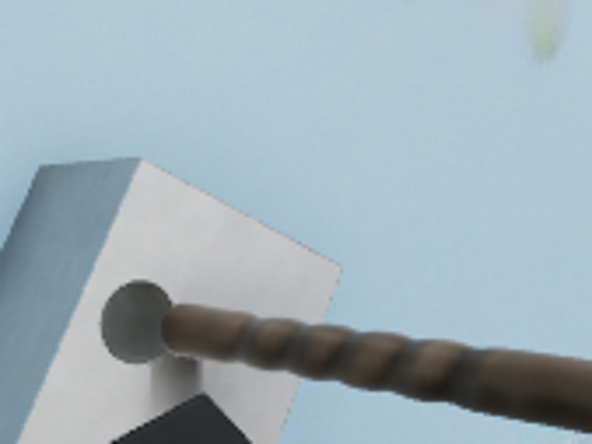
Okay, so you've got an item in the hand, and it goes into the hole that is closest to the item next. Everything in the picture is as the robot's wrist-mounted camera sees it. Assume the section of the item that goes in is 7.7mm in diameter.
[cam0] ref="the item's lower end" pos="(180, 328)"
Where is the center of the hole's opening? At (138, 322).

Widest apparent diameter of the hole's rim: 86 px
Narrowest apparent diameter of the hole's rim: 76 px
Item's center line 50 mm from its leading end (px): (394, 363)
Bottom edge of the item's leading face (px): (176, 355)
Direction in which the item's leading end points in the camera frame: [-0.66, 0.03, 0.75]
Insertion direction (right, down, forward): [-0.63, 0.08, 0.77]
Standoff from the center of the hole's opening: 1.5 mm
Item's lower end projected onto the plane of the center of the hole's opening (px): (175, 327)

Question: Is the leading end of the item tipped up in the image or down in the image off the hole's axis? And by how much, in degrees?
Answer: Up, 2°

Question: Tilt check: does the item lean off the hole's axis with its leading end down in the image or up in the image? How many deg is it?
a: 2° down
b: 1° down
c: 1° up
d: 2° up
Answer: d

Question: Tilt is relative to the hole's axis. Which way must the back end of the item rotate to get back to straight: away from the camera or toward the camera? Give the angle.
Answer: Toward the camera, 3°

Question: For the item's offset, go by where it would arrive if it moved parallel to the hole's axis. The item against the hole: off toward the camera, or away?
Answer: away

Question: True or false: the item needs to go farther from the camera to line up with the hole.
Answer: False
